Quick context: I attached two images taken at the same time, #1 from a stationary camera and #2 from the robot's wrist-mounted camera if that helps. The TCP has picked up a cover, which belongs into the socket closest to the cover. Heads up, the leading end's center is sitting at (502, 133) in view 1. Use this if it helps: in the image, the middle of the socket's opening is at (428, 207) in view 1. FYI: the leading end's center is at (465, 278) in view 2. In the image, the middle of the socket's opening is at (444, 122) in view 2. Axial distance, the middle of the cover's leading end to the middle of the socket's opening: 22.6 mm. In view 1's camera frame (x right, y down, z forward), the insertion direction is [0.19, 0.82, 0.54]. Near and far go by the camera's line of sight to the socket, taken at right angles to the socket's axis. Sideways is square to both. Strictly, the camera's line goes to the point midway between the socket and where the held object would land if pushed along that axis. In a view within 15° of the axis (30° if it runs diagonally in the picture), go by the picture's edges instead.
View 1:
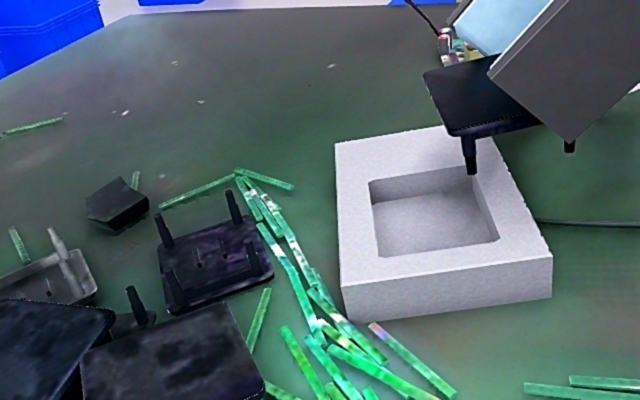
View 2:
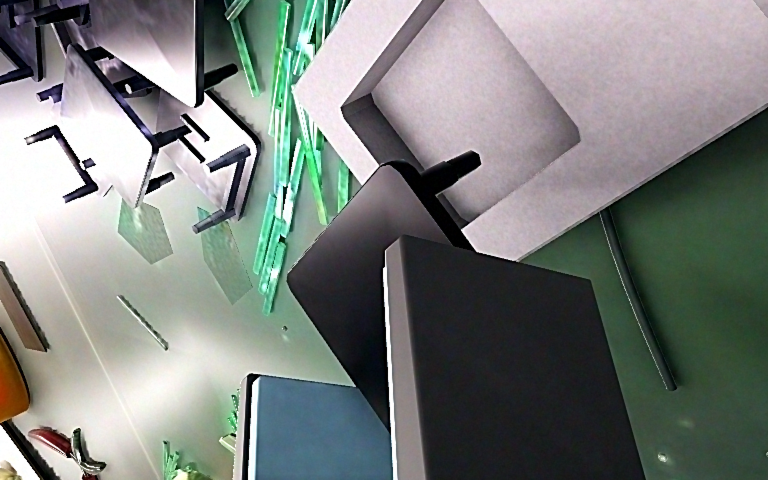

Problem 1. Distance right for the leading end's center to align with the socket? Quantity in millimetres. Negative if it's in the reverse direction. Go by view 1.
-25
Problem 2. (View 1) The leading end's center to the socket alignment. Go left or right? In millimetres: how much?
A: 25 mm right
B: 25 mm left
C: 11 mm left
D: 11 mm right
B
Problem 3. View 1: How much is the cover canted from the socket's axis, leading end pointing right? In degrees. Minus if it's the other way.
3.2
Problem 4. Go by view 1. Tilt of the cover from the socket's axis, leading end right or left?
Right
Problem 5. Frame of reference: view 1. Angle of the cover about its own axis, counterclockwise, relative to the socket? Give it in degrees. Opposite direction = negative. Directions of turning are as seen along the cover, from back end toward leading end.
1.7
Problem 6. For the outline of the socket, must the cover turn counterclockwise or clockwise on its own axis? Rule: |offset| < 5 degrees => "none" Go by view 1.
none
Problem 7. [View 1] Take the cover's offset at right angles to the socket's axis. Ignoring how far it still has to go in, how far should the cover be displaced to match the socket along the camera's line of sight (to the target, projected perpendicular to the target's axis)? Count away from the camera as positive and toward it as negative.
-6 mm
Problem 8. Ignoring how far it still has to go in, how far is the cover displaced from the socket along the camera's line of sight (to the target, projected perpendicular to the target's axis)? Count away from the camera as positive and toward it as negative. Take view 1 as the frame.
+6 mm
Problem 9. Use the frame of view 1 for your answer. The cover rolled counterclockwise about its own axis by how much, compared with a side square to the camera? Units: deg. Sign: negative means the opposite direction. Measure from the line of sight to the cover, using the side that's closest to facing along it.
13.2
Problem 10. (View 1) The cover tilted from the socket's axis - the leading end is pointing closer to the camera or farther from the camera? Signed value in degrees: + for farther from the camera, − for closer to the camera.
0.8
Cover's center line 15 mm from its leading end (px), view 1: (498, 90)
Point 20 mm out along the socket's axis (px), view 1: (422, 157)
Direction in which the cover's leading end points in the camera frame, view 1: [0.25, 0.81, 0.54]
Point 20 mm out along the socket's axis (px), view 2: (379, 160)
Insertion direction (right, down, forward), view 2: [0.64, -0.45, 0.62]
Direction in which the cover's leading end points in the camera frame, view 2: [0.68, -0.40, 0.62]
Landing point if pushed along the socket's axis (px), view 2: (531, 223)
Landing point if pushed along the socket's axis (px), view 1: (504, 192)
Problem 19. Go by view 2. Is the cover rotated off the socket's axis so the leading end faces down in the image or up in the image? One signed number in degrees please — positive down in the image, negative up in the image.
3.3
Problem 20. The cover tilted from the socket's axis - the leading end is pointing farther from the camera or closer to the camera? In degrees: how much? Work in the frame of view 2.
Closer, 0.4 degrees
